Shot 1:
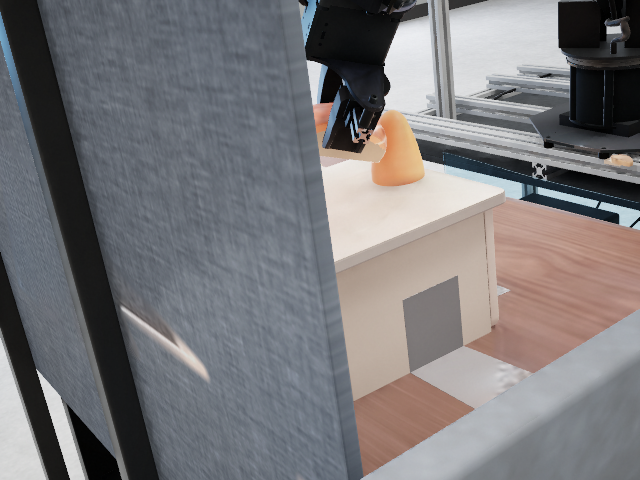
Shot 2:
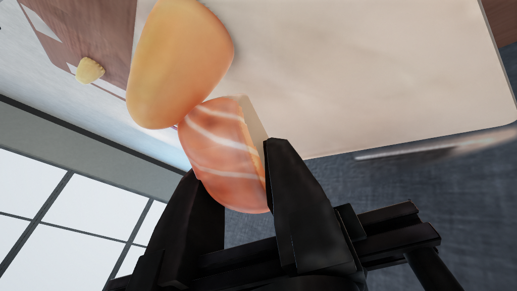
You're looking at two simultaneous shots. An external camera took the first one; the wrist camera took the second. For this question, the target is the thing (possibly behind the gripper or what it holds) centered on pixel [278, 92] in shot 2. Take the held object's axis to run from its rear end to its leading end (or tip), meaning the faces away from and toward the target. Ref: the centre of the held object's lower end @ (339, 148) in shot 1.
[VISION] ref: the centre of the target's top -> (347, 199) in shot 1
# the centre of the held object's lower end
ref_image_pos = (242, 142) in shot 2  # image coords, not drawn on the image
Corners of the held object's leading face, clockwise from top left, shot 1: (297, 132), (372, 141), (382, 164), (304, 155)
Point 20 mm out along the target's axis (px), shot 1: (344, 170)
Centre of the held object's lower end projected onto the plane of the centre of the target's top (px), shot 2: (260, 94)
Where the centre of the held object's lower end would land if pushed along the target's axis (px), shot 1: (345, 194)
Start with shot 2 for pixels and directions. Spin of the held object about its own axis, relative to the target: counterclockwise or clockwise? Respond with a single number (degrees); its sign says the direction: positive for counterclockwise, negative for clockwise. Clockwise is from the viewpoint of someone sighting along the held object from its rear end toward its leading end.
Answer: -24
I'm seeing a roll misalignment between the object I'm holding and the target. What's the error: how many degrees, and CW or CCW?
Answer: 24° CW
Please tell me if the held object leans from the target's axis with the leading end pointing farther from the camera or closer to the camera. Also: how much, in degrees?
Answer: 25 degrees farther
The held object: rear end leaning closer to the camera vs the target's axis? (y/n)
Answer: Yes
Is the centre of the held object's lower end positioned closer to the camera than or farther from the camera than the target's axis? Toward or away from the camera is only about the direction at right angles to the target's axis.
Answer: Farther
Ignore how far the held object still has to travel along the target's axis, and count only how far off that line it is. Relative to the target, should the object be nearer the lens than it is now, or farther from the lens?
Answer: Nearer
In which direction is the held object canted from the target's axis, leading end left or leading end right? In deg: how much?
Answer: 2 degrees left
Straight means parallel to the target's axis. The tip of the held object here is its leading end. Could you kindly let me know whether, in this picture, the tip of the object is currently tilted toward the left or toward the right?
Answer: The tip is tilted toward the left.
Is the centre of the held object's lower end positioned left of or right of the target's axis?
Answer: Left
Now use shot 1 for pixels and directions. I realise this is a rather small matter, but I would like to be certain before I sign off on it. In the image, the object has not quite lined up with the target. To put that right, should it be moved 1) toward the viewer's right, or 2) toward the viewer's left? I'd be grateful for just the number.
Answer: 1
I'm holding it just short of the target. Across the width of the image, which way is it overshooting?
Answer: To the left.
